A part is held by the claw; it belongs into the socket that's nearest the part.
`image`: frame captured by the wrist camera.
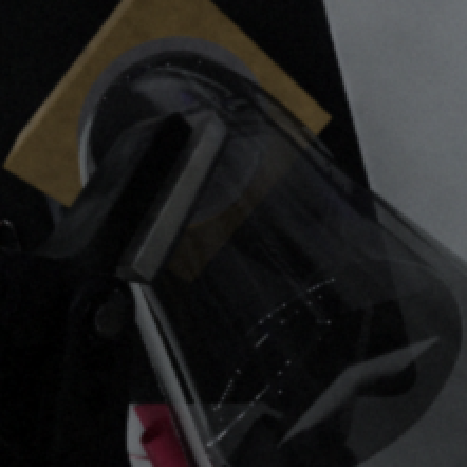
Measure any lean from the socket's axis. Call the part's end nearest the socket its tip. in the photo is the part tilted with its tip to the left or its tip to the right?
left

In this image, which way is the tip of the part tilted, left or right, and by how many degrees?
Left, 3 degrees

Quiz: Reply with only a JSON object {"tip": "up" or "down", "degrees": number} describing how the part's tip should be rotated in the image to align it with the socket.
{"tip": "down", "degrees": 4}

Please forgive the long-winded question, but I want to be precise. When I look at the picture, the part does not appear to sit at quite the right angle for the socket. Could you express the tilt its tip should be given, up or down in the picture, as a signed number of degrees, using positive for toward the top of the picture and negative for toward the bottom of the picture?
-4°

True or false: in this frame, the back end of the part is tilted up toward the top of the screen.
False

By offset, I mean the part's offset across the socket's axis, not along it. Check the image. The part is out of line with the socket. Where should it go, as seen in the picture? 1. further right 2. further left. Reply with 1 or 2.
1

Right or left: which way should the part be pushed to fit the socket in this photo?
It should be pushed to the right.

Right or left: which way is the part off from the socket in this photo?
It's off to the left.
